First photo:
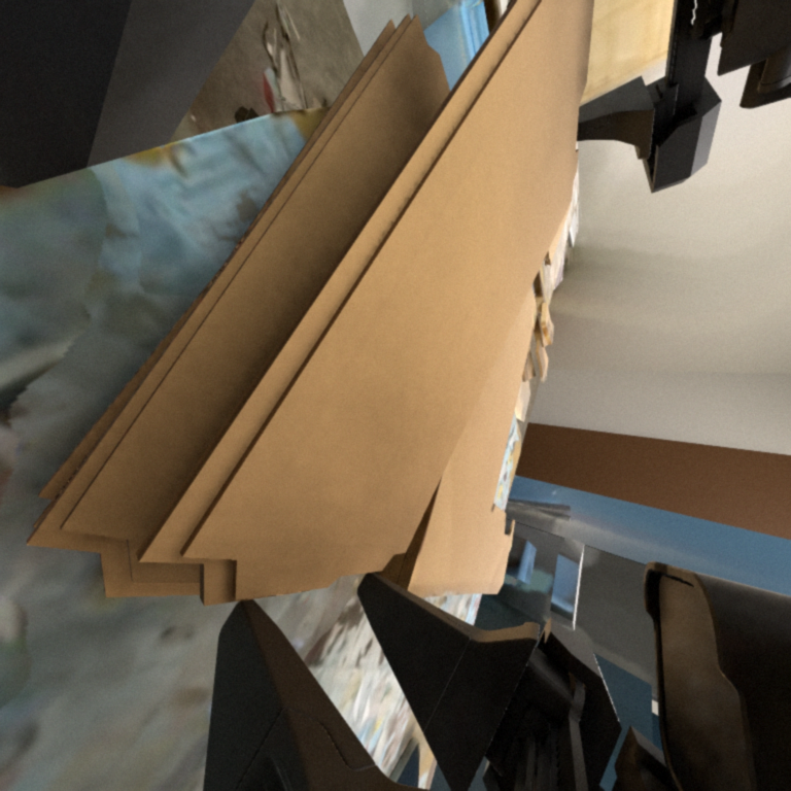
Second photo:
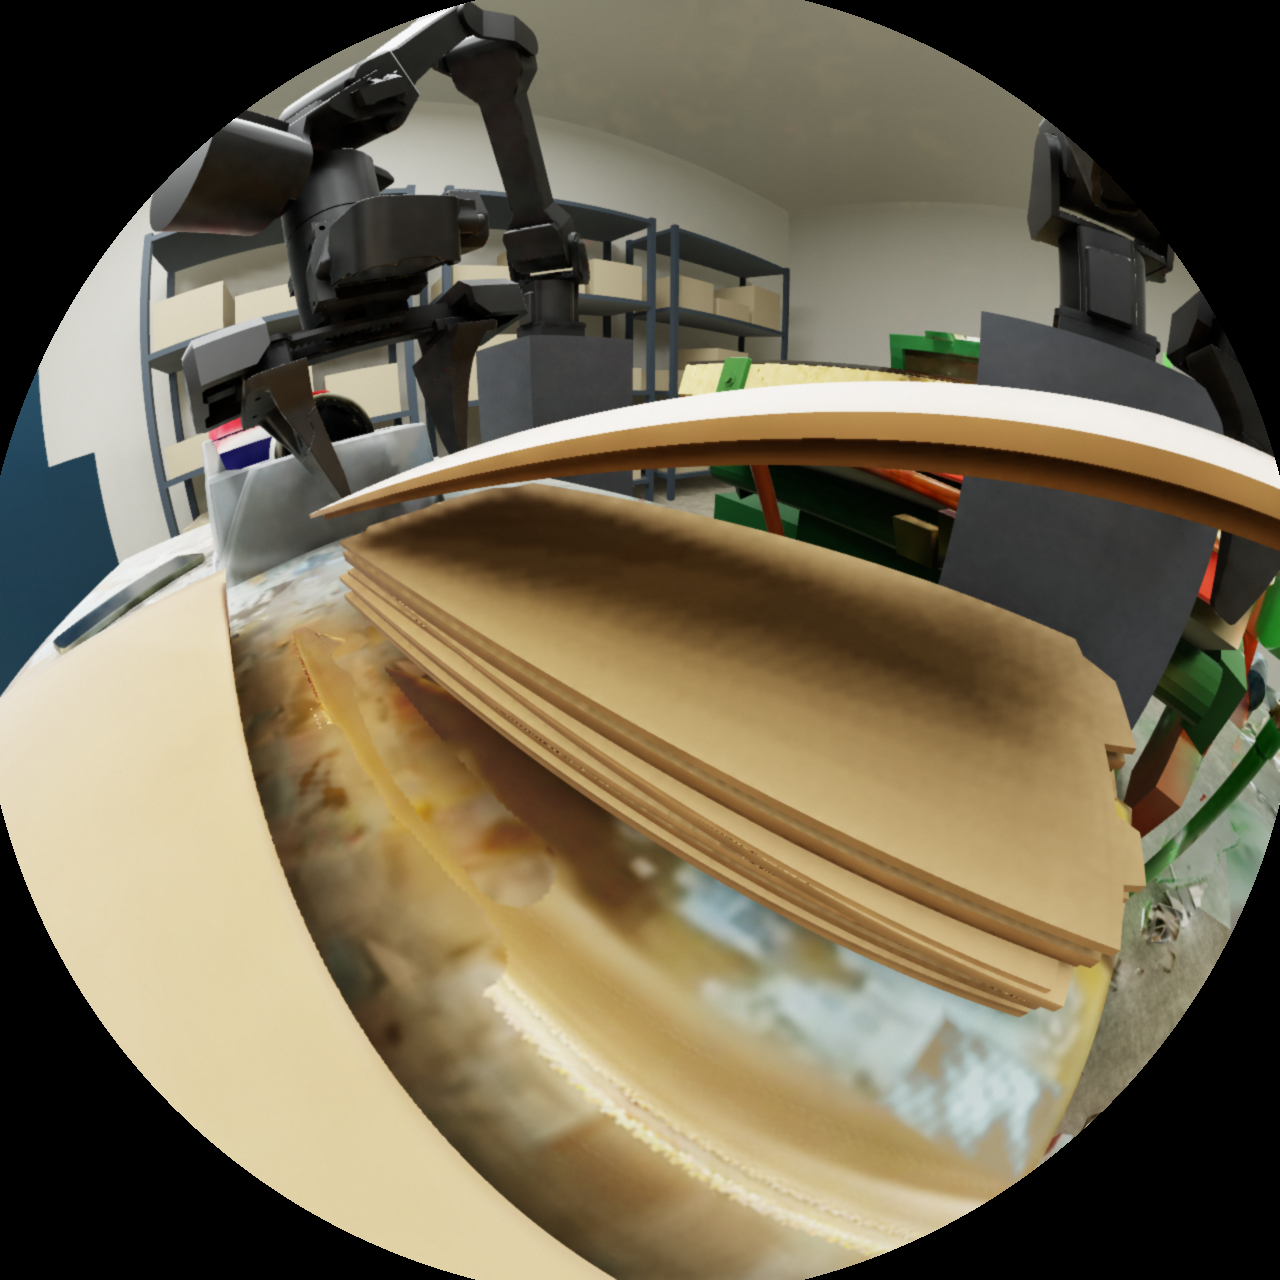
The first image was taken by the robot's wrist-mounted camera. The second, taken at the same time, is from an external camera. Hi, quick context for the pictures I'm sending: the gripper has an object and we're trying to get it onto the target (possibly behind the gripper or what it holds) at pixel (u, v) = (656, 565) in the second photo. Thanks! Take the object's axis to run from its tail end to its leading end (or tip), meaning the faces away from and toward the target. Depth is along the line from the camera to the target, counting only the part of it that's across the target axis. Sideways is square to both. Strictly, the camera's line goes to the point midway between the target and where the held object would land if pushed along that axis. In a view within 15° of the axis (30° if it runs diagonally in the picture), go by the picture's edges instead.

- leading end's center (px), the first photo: [473, 269]
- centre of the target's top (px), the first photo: [389, 281]
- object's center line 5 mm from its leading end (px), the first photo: [483, 269]
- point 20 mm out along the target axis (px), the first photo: [420, 274]
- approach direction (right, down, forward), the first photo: [-0.79, -0.08, 0.61]
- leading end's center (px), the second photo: [656, 424]
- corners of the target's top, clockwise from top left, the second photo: [332, 537], [520, 480], [1103, 650], [1172, 968]
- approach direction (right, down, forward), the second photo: [0.00, 0.85, 0.52]
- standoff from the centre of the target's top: 44.7 mm
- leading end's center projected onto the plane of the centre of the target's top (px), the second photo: [654, 576]
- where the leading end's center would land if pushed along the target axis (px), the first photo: [399, 284]

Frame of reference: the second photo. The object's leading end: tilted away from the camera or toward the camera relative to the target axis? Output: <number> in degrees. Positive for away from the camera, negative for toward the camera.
-1

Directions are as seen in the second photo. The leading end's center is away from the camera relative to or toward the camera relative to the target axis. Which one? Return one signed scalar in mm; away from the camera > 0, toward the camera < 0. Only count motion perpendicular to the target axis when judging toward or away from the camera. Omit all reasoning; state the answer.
-8.6

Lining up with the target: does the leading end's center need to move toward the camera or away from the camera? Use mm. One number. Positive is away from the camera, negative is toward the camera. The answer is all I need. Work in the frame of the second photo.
8.6

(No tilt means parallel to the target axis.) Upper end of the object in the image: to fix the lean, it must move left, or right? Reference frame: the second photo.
right

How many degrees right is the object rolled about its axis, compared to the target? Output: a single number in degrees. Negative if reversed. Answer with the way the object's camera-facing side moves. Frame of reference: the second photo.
0

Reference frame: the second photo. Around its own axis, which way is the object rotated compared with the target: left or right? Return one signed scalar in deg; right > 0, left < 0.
0

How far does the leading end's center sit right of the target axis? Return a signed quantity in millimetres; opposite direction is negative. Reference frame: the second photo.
-0.5

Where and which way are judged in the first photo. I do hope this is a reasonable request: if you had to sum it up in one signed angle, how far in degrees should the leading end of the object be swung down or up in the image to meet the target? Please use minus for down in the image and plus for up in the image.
-11°

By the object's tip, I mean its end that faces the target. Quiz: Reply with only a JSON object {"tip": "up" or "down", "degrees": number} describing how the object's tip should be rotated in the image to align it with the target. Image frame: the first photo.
{"tip": "down", "degrees": 11}

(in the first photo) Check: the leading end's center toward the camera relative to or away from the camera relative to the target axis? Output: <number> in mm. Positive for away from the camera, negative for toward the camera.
8.2

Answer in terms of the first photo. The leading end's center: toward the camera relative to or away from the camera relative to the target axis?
away

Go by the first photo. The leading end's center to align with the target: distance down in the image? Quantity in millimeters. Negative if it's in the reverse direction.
-2.6

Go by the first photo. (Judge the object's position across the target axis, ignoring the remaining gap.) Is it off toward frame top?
No
